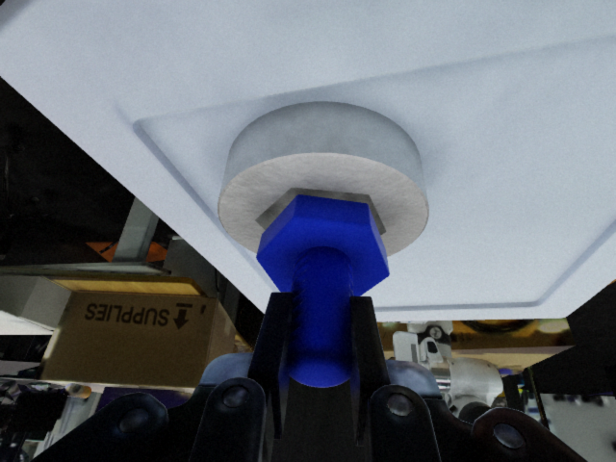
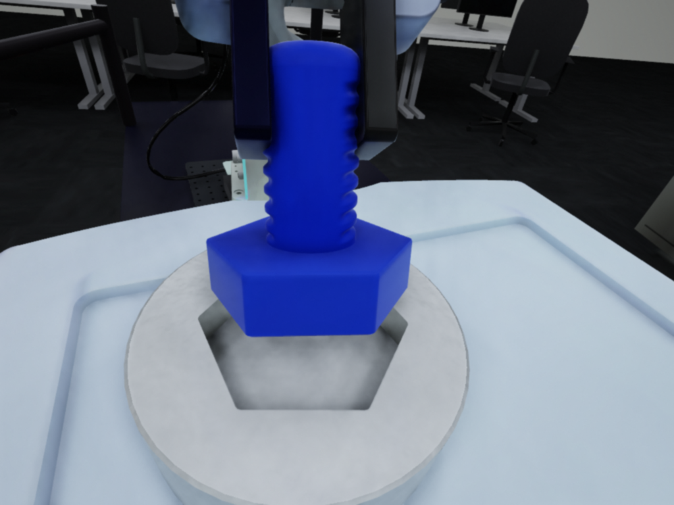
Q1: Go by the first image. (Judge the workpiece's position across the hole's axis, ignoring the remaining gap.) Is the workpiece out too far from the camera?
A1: No
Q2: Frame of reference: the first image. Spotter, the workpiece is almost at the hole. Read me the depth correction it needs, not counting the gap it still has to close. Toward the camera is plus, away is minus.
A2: -2.7 mm
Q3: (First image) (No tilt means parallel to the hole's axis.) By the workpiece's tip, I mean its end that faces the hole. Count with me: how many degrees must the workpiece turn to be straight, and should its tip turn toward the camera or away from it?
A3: 19 degrees, toward the camera.
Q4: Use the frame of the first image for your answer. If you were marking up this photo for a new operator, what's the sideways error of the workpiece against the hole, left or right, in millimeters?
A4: Right, 1.3 mm
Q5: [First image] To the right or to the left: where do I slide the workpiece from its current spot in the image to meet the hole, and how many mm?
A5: To the left, 1.3 mm
